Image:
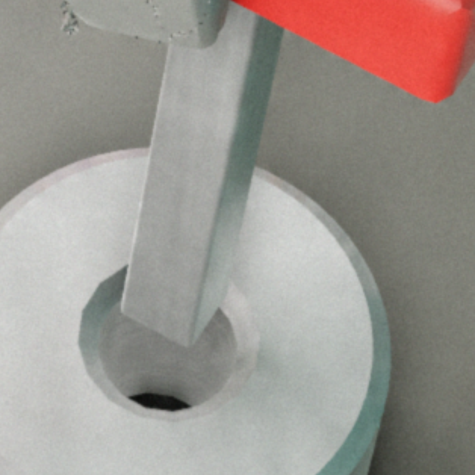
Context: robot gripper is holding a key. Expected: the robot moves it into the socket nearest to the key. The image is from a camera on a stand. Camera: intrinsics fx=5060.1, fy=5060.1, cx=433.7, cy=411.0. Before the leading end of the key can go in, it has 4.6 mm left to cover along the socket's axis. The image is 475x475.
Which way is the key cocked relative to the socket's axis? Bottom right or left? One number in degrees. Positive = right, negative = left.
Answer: -2
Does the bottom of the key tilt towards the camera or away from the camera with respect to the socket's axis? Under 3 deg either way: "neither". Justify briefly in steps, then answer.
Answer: If it were straight, the key would be seen about 26° from end-on
It's seen about 33° from end-on
Its tail end leans 33 - 26 = 7° away from the camera, so its bottom points towards the camera
Answer: towards
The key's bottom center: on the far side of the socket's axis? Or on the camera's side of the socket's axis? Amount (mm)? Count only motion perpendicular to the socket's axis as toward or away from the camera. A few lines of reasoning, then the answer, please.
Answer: Bottom at (173, 304), socket at (169, 338)
Gap along the axis ≈ 4.6 mm
Pushed straight in, it lands at (170, 324)
Its miss has a component of 14.6 px away from the camera
Scale that way ≈ 9.26 px/mm
Offset = 14.6 / 9.26 = 1.6 mm
Answer: far side, 1.6 mm
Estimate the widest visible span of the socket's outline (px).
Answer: 168 px
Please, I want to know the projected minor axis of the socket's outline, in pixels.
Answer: 151 px
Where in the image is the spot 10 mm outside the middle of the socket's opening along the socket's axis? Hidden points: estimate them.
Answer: (175, 294)
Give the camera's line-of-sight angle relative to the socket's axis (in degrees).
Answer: 25 deg
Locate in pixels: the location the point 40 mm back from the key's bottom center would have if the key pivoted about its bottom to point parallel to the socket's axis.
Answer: (201, 114)
